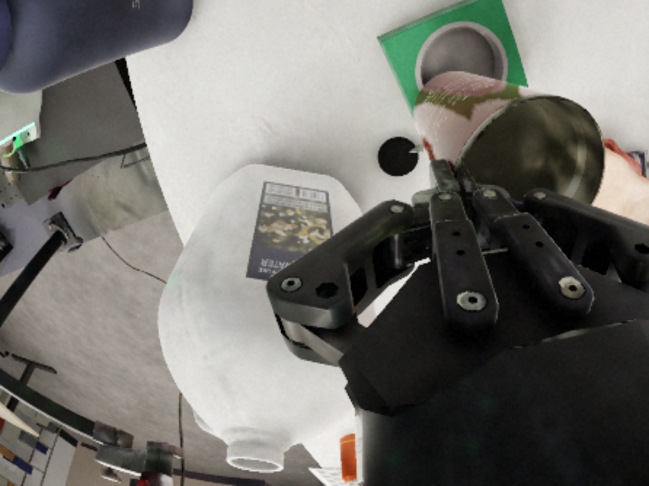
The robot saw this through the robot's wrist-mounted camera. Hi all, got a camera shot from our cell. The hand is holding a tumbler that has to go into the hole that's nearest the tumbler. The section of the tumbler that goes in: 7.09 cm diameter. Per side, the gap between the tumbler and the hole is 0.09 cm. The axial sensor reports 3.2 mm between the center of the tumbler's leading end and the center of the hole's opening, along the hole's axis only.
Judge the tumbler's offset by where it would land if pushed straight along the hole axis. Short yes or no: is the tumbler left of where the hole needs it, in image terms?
Yes

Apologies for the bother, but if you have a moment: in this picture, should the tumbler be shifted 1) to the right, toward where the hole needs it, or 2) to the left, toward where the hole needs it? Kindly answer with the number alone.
1
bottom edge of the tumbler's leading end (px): x=451, y=150
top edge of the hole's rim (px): x=465, y=26
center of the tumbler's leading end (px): x=453, y=111
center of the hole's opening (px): x=463, y=70

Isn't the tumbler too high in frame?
No

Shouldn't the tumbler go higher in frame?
Yes

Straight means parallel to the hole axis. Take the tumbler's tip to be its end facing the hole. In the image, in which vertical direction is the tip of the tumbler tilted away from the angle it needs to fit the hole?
Down

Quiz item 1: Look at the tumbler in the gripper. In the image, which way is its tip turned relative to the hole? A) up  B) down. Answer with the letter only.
B
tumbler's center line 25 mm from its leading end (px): x=462, y=119
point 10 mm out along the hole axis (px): x=467, y=73
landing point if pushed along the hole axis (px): x=452, y=110
